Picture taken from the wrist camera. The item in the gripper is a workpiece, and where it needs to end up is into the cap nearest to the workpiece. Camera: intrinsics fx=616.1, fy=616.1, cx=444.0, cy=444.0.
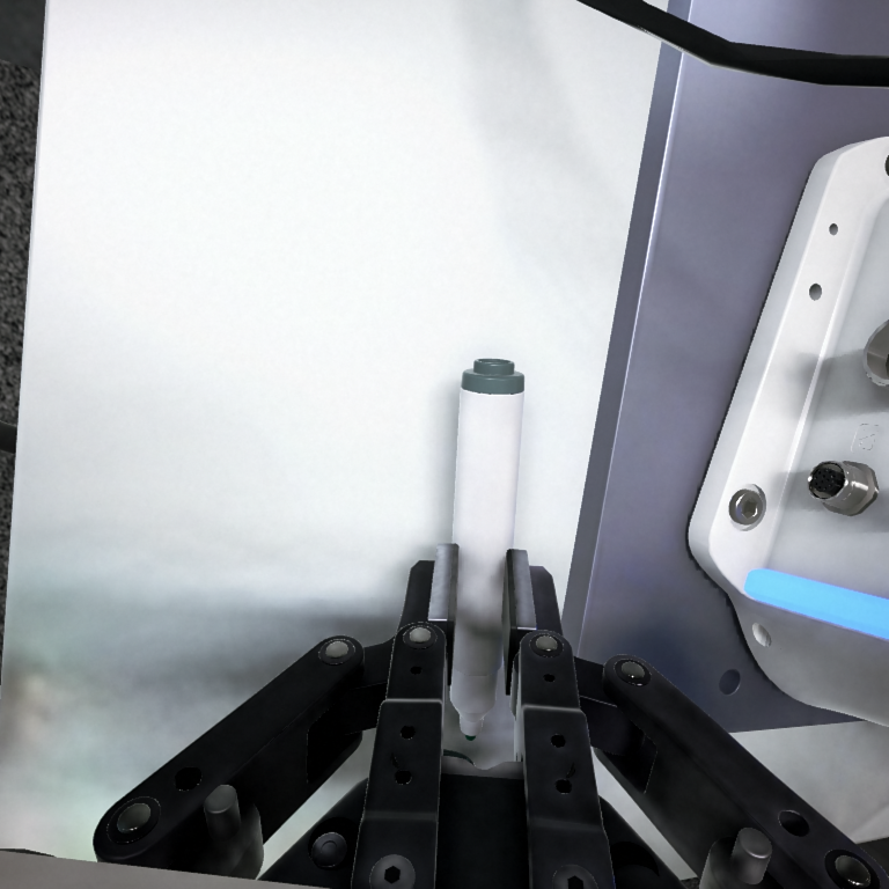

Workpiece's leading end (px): x=470, y=738
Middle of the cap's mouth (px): x=450, y=764
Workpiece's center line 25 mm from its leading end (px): x=474, y=673
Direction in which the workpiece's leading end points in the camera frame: [-0.04, 0.96, 0.27]
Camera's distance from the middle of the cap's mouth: 23.2 cm
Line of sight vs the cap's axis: 58°
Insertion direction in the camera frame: [-0.13, 0.99, 0.09]
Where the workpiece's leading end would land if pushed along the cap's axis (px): x=466, y=767
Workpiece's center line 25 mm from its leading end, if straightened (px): x=480, y=666
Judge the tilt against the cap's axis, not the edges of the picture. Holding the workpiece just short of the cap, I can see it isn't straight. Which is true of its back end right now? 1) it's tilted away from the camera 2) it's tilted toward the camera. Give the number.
2
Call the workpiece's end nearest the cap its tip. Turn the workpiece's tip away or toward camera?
toward
